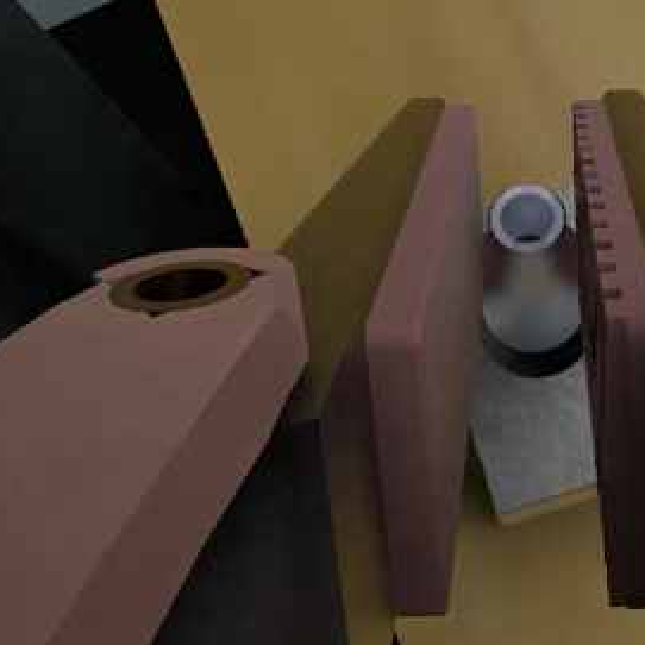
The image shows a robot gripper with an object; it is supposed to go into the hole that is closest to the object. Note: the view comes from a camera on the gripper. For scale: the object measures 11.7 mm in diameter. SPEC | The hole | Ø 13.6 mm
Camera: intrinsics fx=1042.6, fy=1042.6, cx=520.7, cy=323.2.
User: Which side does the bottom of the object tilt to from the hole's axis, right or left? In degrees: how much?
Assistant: 0 degrees
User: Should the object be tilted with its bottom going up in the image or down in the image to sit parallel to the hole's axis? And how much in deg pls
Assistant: up, 4 degrees
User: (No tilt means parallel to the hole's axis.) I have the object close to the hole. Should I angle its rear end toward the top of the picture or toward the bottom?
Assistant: Bottom
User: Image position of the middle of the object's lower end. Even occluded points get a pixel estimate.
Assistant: (533, 304)
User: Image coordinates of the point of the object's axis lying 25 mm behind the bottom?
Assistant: (527, 218)
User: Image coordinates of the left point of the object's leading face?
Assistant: (482, 304)
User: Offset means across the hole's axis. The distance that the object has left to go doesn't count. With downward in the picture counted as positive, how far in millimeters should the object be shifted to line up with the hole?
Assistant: +1.7 mm
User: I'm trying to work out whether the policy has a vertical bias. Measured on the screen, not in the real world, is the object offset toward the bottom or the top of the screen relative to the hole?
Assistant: Top
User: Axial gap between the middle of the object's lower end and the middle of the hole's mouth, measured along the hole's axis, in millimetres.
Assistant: Unclear when looking along the axis: probably 0 to 4 mm. A side view would help.
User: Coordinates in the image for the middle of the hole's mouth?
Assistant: (536, 320)
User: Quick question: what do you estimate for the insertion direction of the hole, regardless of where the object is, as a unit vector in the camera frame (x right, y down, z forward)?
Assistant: [0.03, 0.23, 0.97]
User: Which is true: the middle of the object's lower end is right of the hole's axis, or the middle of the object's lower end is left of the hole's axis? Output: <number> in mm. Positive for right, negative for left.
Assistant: -0.3
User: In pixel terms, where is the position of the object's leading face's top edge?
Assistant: (533, 256)
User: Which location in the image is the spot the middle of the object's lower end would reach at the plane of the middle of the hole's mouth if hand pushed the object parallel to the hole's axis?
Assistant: (533, 306)
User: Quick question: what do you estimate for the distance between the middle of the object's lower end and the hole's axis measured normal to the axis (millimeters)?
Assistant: 1.7 mm
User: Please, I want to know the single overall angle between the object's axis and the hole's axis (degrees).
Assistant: 5 degrees
